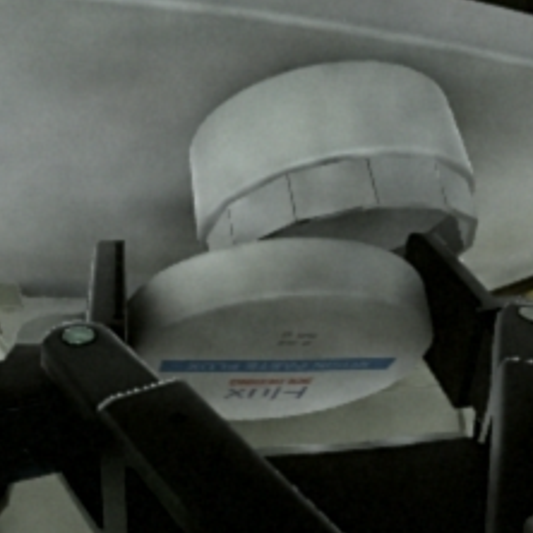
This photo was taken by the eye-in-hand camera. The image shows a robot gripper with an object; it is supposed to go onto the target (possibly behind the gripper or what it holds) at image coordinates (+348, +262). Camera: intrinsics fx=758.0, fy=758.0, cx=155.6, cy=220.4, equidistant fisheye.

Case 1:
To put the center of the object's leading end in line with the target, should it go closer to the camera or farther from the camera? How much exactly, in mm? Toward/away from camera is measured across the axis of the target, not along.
1 mm closer

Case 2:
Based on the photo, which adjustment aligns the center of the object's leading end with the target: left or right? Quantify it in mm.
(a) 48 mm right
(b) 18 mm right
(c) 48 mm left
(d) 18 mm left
b

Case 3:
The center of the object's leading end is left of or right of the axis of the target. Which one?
Left

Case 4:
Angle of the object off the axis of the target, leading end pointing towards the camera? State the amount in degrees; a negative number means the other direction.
-9.2

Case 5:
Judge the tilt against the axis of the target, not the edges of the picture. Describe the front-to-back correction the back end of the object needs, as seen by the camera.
Leaning away from the camera
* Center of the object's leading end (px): [272, 314]
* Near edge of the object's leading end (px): [250, 237]
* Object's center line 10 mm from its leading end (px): [278, 358]
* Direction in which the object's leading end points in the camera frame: [-0.04, -0.83, 0.55]
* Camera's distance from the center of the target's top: 16.1 cm
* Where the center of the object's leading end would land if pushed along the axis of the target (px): [267, 280]
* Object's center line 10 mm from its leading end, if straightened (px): [280, 360]
